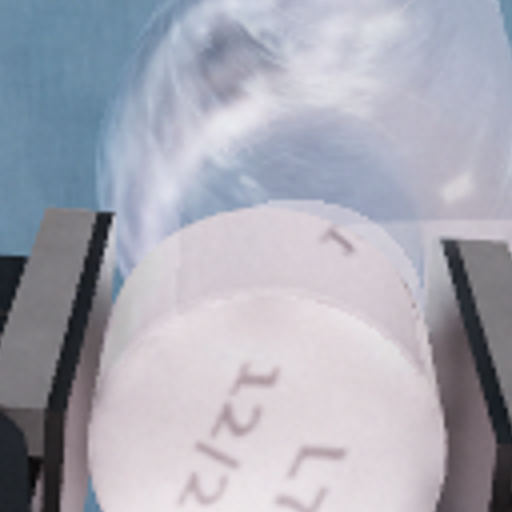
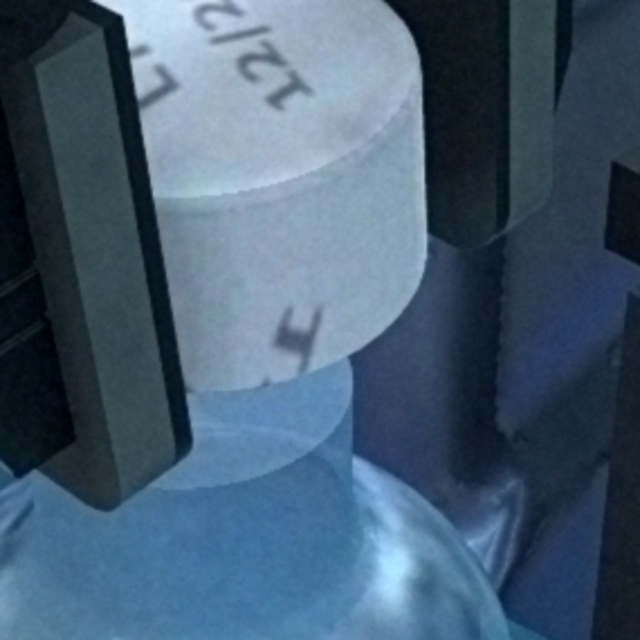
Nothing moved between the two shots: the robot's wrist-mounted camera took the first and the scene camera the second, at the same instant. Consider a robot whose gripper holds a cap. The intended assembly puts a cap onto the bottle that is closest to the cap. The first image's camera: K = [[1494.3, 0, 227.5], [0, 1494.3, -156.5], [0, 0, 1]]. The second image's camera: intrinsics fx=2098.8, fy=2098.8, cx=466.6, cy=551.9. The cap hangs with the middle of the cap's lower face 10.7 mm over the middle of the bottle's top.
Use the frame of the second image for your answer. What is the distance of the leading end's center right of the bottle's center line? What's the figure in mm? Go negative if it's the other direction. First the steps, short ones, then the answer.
Leading end at (215, 255), bottle at (188, 381)
Gap along the axis ≈ 10.7 mm
Pushed straight on, it lands at (221, 367)
Its miss has a component of 33.4 px right
Scale that way ≈ 12.73 px/mm
Offset = 33.4 / 12.73 = 2.6 mm
Answer: 2.6
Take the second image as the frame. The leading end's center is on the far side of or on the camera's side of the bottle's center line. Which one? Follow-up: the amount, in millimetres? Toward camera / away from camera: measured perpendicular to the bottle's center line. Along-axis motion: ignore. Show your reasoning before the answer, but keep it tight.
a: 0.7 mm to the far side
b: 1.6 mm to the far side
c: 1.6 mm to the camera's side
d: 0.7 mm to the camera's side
The second image: leading end at (215, 255), bottle at (188, 381)
The first image: leading end at (265, 358), bottle at (301, 313)
Let g be the gap along the axis, d the offset away from the second image's camera, and s the offset to the right in the second image
s ≈ 2.6 mm
In the second image it looks 9.4 mm out along the axis: 0.79 g + 0.61 d - 0.01 s = 9.4
In the first image it looks -3.0 mm across the axis (right is positive): -0.64 d - 0.77 s = -3.0
Solving: g = 10.7 mm, d = 1.6 mm
Answer: b
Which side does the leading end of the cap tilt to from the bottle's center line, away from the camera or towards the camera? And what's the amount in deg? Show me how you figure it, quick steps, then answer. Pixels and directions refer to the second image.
Leading end at (215, 255)
10 mm back along its center line: (202, 145)
If it were straight, that would be at (209, 140)
The difference has a component of 4.1 px towards the camera
At about 7.3 px/mm, that's 4.1 / 7.3 = 0.6 mm
Its tail end leans asin(0.6 / 10) = 3° that way, so its leading end points away from the camera
Answer: 3° away
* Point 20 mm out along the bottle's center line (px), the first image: (289, 421)
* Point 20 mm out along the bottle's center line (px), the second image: (174, 161)
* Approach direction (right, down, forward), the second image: [-0.04, 0.74, 0.67]
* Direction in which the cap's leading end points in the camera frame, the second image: [0.01, 0.70, 0.72]
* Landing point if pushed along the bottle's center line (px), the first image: (274, 305)
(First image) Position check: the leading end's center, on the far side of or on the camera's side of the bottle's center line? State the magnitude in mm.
0.4 mm to the camera's side
